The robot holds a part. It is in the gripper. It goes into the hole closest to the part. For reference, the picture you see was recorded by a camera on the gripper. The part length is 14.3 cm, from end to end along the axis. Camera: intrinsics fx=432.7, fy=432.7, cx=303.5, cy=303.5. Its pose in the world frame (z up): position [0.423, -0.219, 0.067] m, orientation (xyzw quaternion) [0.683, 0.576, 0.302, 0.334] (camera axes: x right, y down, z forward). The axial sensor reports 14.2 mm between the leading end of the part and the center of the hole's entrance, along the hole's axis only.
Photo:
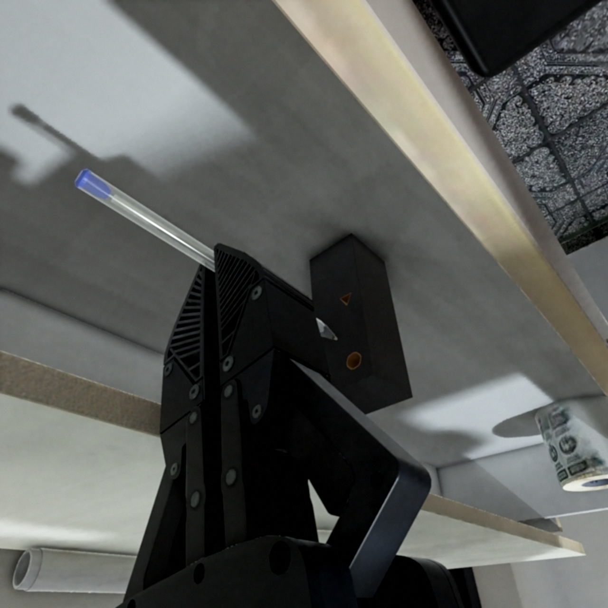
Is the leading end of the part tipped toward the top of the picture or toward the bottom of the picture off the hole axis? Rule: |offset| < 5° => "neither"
neither
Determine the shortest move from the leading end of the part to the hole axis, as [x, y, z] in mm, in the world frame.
[0.0, 0.0, 7.7]
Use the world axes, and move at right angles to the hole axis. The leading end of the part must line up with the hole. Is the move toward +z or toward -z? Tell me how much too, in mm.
+z, 8 mm
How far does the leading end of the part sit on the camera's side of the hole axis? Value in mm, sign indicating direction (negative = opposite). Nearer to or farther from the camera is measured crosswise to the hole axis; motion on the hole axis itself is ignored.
-6
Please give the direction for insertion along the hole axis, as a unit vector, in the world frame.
[0.84, 0.55, 0.00]
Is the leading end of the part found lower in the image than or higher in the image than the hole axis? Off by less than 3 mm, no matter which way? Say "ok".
Higher
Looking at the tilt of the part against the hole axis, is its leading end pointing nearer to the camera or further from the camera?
Nearer
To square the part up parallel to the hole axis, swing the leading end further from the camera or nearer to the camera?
Further
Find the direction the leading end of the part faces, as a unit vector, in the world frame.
[0.83, 0.55, 0.03]
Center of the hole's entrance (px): (353, 360)
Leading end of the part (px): (336, 339)
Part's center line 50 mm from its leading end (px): (270, 297)
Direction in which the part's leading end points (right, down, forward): [0.68, 0.45, 0.59]
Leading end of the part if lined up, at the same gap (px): (337, 351)
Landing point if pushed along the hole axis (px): (352, 348)
